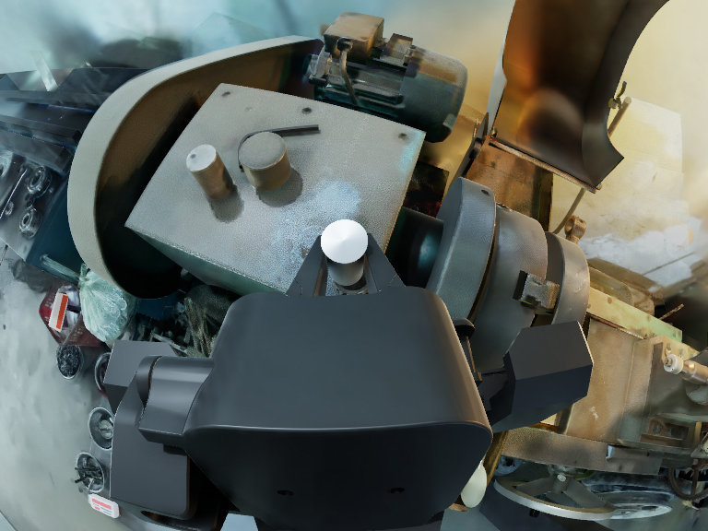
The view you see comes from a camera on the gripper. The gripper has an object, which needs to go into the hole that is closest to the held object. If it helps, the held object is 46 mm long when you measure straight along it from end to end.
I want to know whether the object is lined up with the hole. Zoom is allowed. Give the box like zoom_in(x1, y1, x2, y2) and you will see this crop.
zoom_in(300, 210, 400, 310)
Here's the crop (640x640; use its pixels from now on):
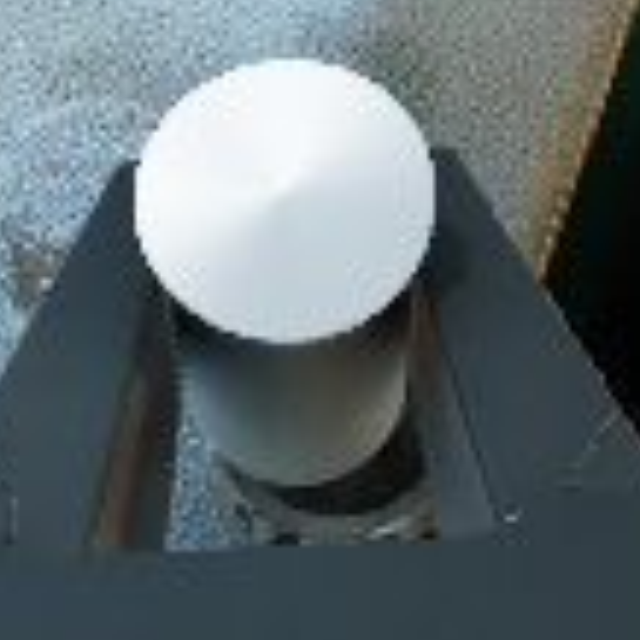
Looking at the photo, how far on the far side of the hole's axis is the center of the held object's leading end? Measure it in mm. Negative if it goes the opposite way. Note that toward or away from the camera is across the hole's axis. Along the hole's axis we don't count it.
1.6
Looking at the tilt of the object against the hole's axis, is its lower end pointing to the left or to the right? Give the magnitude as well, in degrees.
1° right
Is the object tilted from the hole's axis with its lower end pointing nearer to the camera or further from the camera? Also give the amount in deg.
0°
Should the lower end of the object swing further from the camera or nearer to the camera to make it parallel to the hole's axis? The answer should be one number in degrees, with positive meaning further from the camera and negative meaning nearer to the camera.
0
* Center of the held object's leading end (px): (297, 381)
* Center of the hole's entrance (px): (336, 410)
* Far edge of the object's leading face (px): (302, 279)
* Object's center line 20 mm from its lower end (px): (292, 311)
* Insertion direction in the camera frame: [-0.02, 0.31, 0.95]
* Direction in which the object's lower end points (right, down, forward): [0.00, 0.30, 0.95]
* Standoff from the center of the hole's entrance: 3.3 mm
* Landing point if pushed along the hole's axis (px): (297, 392)
